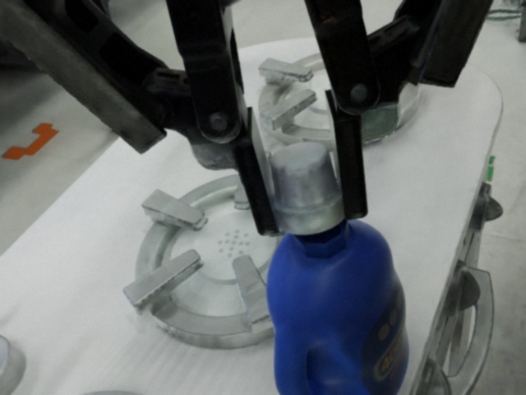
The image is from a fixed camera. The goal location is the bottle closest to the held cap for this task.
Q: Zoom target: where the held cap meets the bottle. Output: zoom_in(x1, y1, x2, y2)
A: zoom_in(270, 120, 430, 280)
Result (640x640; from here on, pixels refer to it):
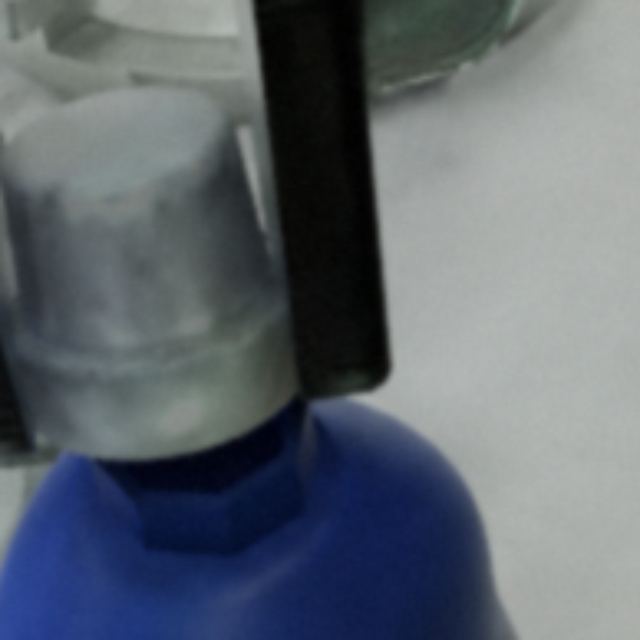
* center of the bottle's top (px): (197, 421)
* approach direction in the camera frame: [0.22, 0.70, 0.68]
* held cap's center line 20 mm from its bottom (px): (120, 174)
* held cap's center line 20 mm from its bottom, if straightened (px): (126, 208)
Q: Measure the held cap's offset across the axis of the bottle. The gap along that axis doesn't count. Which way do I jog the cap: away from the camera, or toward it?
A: toward
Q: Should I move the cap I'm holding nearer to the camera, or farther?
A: I should move it nearer.
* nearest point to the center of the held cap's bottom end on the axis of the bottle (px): (189, 382)
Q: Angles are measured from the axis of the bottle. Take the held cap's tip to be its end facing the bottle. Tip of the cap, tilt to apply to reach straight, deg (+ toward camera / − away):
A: -14°
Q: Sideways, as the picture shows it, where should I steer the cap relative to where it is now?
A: Further right
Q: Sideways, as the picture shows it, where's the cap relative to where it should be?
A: Too far left
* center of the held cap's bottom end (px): (165, 380)
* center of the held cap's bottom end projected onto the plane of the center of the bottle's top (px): (174, 419)
